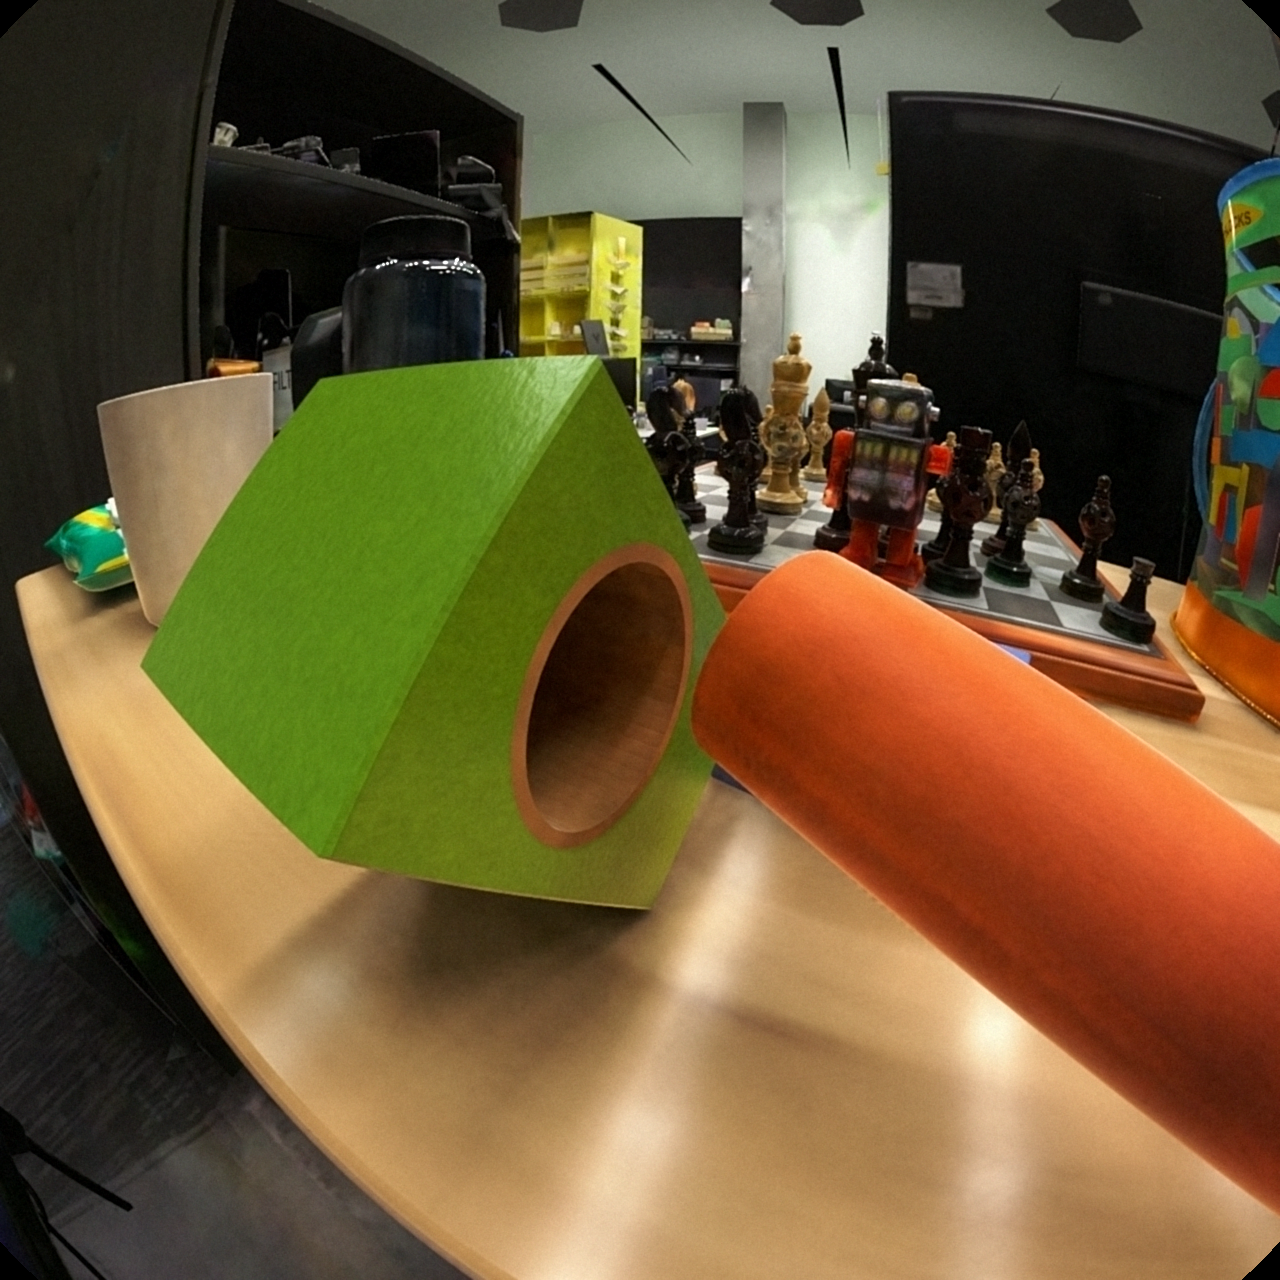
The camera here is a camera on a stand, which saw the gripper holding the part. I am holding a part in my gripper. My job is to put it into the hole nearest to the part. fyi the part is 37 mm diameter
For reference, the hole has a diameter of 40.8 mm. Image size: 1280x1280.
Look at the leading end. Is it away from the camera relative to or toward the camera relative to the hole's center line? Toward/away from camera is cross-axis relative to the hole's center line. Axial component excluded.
away
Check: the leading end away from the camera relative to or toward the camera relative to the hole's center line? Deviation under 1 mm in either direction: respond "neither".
away
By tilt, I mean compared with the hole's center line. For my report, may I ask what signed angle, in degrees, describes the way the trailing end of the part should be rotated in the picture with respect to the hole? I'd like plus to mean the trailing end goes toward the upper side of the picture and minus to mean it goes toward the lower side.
+17.9°
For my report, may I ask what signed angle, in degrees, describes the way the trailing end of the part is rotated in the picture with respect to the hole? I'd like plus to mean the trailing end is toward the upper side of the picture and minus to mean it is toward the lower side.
-17.9°
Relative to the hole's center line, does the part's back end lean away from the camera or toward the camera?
toward
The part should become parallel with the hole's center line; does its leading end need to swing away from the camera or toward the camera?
toward
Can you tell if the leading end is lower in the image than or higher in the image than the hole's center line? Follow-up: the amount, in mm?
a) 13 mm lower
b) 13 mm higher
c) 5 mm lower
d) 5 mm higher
b
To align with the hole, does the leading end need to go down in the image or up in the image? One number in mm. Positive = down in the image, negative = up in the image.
13
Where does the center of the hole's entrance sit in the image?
x=619, y=701
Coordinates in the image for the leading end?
x=776, y=657
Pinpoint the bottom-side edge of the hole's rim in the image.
x=579, y=832
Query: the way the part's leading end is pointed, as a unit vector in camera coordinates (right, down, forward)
[-0.61, -0.49, 0.62]
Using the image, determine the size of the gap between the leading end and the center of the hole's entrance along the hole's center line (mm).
16 mm
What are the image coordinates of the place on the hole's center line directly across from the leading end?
x=722, y=737
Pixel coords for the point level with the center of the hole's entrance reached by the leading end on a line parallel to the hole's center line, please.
x=683, y=632
